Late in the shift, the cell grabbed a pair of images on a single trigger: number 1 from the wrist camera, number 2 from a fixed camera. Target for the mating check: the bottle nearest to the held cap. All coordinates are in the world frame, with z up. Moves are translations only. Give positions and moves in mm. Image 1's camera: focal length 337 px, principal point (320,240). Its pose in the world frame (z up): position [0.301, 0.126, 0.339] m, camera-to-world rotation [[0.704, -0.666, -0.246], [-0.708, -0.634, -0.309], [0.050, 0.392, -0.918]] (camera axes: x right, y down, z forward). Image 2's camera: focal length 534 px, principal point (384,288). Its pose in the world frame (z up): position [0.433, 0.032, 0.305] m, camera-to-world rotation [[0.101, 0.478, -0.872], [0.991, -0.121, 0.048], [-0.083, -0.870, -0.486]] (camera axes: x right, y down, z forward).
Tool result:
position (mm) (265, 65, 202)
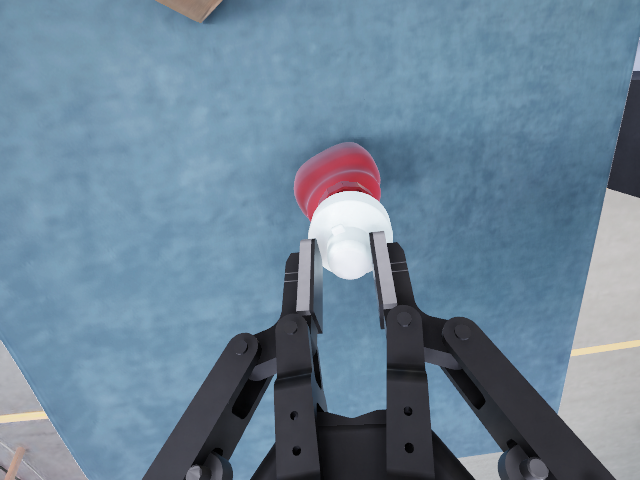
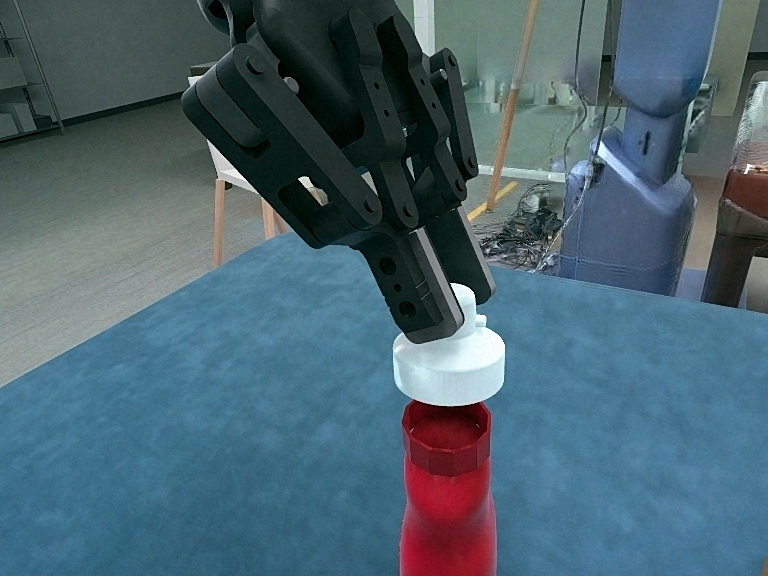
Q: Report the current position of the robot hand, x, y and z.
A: (265, 65, 202)
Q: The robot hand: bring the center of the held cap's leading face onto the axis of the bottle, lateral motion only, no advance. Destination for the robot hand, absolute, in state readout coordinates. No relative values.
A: (266, 63, 202)
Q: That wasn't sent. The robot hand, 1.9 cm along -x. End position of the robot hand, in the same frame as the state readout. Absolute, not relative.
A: (246, 65, 202)
